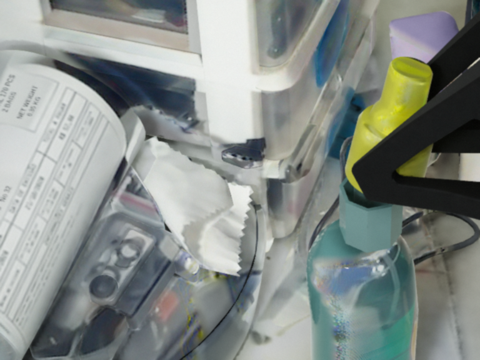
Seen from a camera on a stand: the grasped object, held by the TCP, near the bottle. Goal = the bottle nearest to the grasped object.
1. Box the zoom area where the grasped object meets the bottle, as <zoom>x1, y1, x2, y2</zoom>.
<zoom>220, 20, 480, 280</zoom>
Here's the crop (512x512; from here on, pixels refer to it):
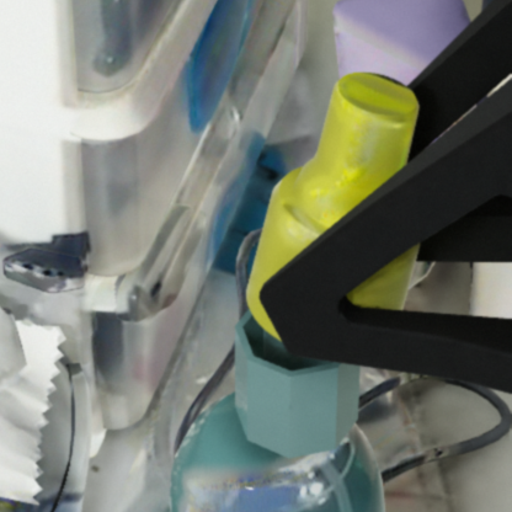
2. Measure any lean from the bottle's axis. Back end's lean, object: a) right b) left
a
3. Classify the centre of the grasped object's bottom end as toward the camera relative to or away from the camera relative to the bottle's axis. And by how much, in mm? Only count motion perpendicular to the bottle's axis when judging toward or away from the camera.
away, 1.7 mm
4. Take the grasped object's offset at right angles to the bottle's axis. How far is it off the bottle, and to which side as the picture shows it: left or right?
4.3 mm to the right
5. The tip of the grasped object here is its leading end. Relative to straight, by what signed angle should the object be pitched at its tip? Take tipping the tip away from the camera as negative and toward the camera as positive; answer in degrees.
-8°
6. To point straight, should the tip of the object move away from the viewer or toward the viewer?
away
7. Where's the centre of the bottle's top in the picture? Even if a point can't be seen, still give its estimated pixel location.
[297, 331]
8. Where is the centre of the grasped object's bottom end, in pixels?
[321, 313]
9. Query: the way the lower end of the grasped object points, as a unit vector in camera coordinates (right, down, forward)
[-0.15, 0.79, 0.59]
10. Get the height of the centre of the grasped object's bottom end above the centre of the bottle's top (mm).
3.4 mm
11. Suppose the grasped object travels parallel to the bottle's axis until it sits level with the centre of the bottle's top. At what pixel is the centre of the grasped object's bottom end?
[320, 325]
